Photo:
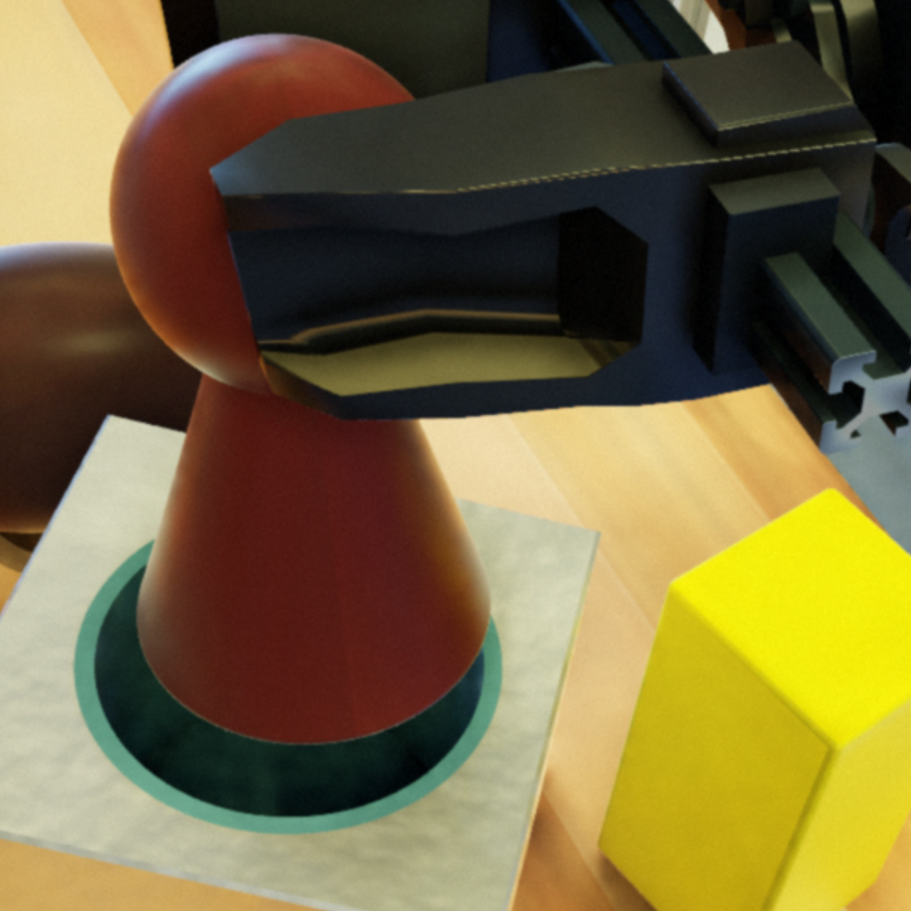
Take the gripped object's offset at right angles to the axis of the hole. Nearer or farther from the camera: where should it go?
nearer

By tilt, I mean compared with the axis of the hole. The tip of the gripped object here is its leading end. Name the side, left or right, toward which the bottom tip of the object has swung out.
right

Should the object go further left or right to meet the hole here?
left

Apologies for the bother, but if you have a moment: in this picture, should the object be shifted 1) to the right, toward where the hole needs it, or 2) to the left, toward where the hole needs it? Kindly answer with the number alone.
2
